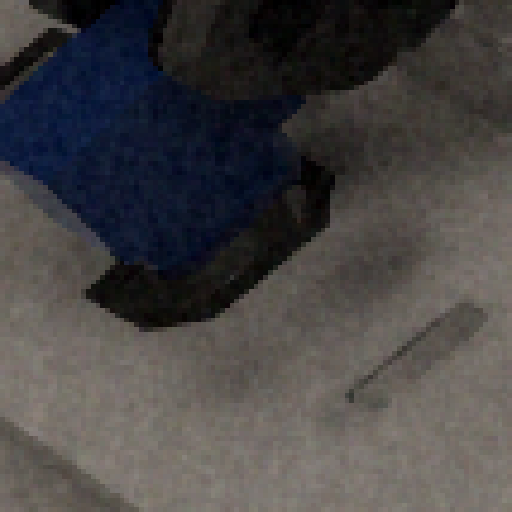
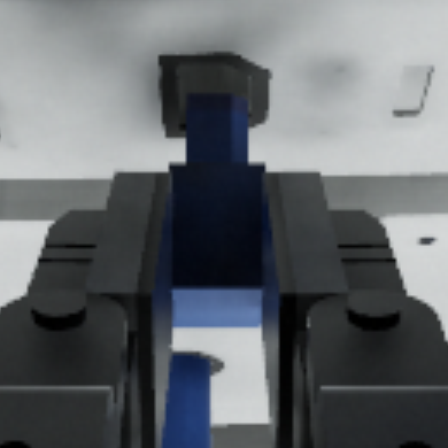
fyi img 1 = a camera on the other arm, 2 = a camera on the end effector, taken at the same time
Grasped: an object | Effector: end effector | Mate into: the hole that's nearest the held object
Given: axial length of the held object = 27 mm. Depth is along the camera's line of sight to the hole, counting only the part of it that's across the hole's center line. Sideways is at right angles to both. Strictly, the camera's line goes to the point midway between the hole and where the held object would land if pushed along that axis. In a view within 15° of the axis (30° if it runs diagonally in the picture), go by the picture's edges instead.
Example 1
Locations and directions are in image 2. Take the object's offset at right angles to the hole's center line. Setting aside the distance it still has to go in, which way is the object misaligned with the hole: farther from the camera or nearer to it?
Nearer

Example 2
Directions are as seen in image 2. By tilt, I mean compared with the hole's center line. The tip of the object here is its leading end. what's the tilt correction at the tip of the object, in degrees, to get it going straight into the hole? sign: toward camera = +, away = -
-7°
